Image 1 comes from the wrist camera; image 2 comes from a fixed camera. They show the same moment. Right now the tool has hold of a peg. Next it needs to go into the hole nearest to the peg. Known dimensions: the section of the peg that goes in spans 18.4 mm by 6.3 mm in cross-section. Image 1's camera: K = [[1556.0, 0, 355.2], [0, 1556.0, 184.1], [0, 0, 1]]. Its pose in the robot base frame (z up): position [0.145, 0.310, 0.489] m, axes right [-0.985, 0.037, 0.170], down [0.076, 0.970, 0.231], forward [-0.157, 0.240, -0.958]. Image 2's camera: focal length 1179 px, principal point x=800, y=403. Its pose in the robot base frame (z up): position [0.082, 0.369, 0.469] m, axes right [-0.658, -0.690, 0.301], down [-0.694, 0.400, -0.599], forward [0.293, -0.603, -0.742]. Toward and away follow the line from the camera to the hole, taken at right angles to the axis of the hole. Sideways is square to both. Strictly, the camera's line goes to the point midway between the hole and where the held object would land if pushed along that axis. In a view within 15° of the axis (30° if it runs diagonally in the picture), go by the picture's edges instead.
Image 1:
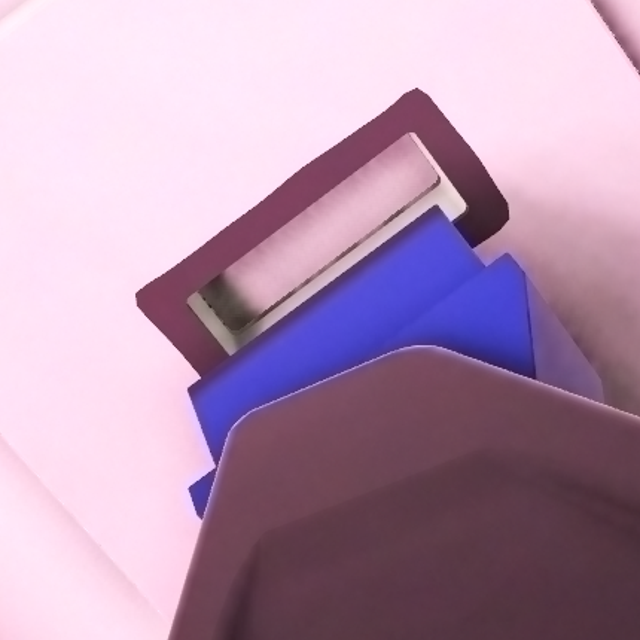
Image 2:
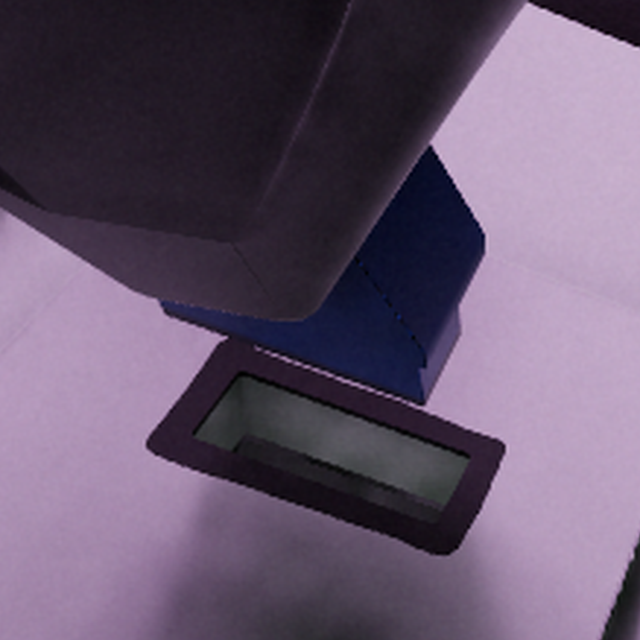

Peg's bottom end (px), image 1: x=339, y=330
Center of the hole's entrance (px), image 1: x=329, y=255
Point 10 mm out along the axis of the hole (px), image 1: x=353, y=299
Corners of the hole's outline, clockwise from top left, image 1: x=181, y=300, x=412, y=127, x=473, y=210, x=247, y=380
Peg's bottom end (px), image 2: x=316, y=324
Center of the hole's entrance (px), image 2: x=336, y=445
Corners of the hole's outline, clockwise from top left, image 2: x=239, y=367, x=474, y=454, x=436, y=526, x=187, y=436
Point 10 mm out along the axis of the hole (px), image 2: x=337, y=365
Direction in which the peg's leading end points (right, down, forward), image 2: [-0.22, 0.41, 0.89]
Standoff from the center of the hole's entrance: 13.4 mm
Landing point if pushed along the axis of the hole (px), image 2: x=317, y=435
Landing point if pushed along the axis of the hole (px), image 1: x=307, y=267
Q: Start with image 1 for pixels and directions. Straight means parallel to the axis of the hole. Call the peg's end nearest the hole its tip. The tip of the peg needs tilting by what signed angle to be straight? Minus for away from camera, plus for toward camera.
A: -14°
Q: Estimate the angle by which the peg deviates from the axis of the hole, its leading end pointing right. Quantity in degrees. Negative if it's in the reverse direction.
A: -1
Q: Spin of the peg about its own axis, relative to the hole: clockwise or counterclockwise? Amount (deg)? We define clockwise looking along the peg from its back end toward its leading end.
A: 0 degrees
